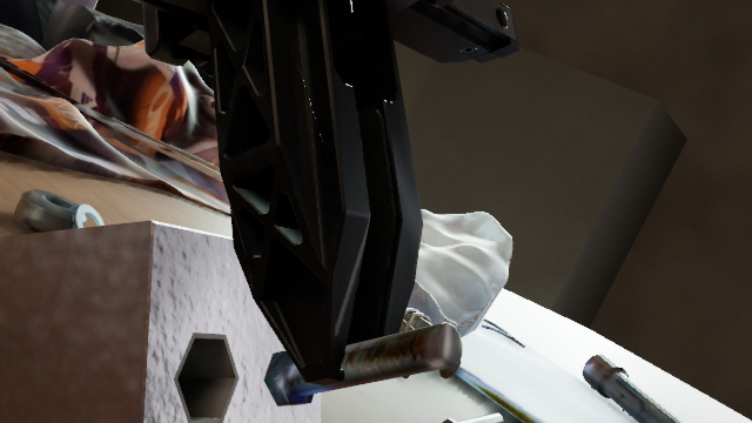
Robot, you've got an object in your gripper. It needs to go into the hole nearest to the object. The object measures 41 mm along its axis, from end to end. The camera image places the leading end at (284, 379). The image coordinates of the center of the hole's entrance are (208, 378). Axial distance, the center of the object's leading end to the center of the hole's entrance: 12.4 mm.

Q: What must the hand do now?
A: Swing the object's tail end 9 degrees toward the bottom of the picture and 11 degrees further from the camera, pivoting on its leading end. Shift the object 8.3 mm nearer to the camera. Then guide it straight in.
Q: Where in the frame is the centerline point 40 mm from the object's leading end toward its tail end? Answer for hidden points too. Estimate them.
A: (446, 344)
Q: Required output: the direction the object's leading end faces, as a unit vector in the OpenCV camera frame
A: [-0.75, 0.27, 0.61]
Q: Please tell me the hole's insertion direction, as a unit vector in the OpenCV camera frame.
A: [-0.87, 0.09, 0.49]
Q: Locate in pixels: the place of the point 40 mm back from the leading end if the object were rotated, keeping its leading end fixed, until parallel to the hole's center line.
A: (472, 382)
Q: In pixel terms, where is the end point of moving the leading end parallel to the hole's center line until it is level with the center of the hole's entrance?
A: (235, 379)
